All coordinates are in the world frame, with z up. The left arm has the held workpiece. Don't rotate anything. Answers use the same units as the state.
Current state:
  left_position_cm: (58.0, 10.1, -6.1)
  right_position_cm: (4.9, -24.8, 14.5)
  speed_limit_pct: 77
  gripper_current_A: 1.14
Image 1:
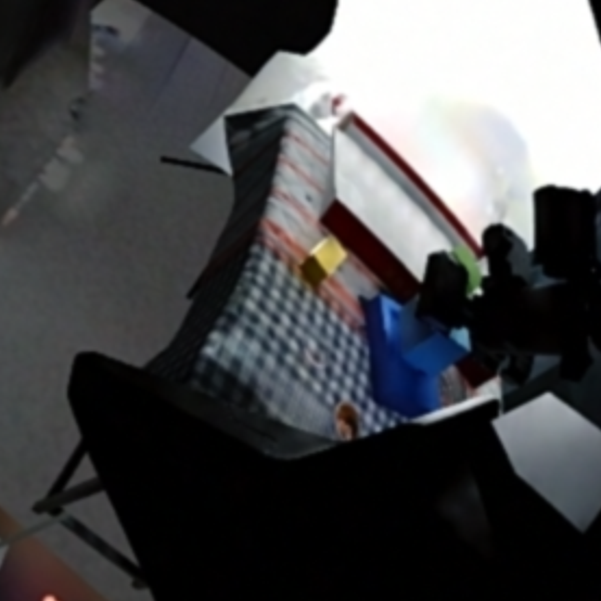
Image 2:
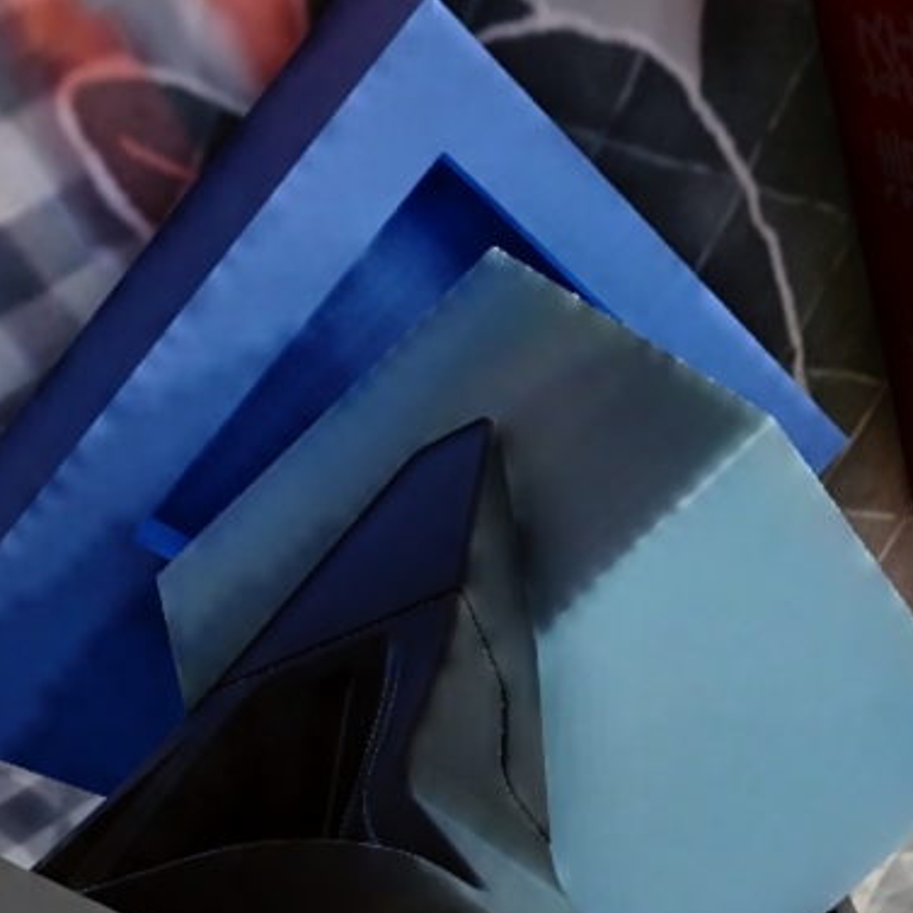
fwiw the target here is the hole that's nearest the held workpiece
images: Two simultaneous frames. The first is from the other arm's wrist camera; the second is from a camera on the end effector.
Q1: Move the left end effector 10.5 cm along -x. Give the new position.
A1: (47.5, 10.1, -6.1)
